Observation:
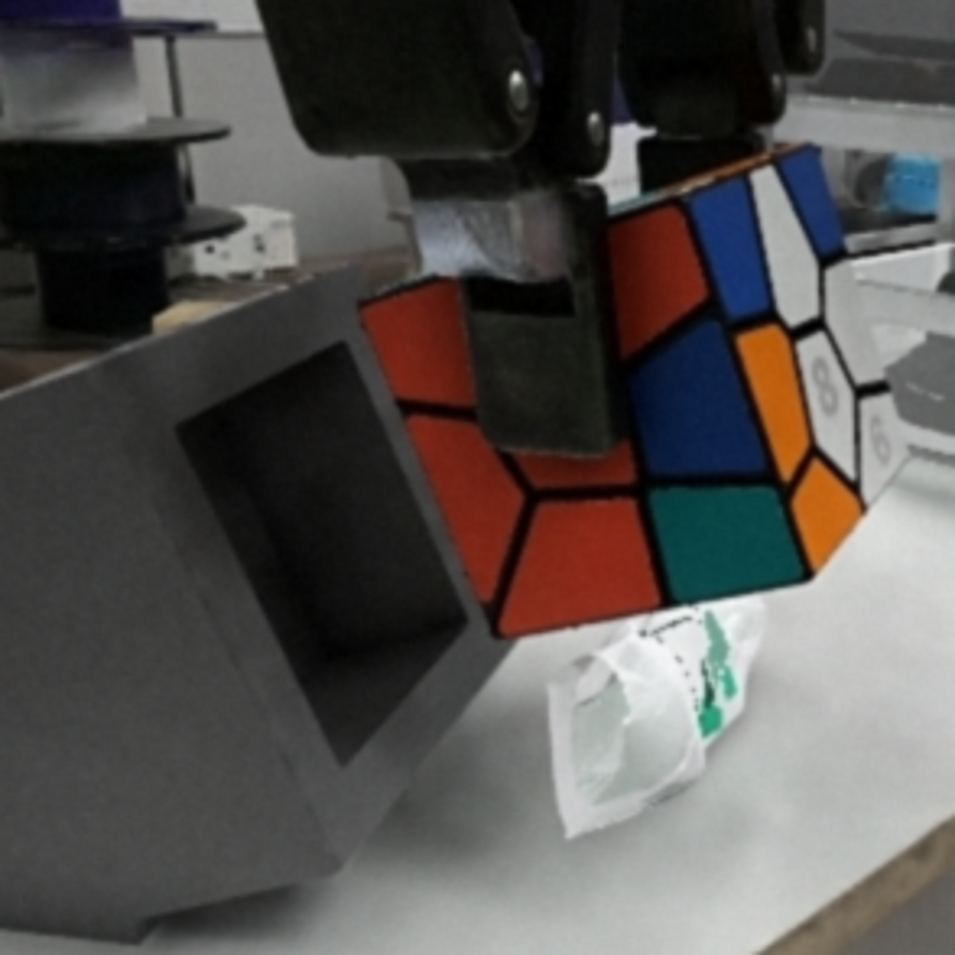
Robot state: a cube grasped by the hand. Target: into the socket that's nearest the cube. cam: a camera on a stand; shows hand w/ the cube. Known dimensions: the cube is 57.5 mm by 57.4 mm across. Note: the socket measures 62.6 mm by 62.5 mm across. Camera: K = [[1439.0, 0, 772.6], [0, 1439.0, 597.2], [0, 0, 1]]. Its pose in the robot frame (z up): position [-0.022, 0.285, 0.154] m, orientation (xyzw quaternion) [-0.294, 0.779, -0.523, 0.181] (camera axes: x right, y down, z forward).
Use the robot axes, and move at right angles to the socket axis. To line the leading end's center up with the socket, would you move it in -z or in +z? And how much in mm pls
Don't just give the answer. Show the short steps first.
Move down in the image ≈ 10.3 mm, along [-0.39, -0.03, -0.92]
Move away from the camera ≈ 2.4 mm, along [0.46, -0.87, -0.17]
z: 10.3 × -0.92 + 2.4 × -0.17 = -9.9 mm
=> -z, 9.9 mm
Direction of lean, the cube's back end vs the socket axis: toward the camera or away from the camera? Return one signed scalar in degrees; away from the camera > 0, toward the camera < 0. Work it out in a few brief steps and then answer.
If it were straight, the cube would be seen about 67° from end-on
It's seen about 57° from end-on
Its back end leans 67 - 57 = 10° toward the camera, so its leading end points away from the camera
=> -10
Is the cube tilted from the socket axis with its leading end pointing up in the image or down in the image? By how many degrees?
Up, 2 degrees
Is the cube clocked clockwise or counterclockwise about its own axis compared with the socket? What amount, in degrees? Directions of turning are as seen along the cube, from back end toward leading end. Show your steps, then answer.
Across its leading end, its midline runs from [449, 263] to [571, 577]
Matched to the socket, that would run from [447, 264] to [573, 575]
So it's rolled about 1° clockwise
=> Clockwise, 1 degree
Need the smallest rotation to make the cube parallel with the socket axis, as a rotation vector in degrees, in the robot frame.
[3, 2, 10]
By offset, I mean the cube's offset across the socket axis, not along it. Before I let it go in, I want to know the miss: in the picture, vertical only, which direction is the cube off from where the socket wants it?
Up
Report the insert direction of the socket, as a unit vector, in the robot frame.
[0.80, 0.49, -0.35]
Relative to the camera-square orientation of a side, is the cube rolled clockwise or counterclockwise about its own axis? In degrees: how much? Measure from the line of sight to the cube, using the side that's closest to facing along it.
Counterclockwise, 9 degrees
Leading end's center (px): [512, 425]
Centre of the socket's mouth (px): [343, 539]
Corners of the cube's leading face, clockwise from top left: [348, 301], [531, 231], [638, 520], [491, 646]
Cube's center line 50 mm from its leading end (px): [772, 356]
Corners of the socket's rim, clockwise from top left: [172, 426], [345, 338], [470, 623], [341, 771]
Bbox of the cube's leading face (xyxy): [348, 231, 638, 646]
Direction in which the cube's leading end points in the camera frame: [-0.89, 0.17, 0.42]
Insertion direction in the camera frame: [-0.93, 0.25, 0.26]
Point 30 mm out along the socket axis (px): [489, 495]
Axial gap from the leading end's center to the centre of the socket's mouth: 39.4 mm
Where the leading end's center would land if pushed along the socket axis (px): [317, 486]
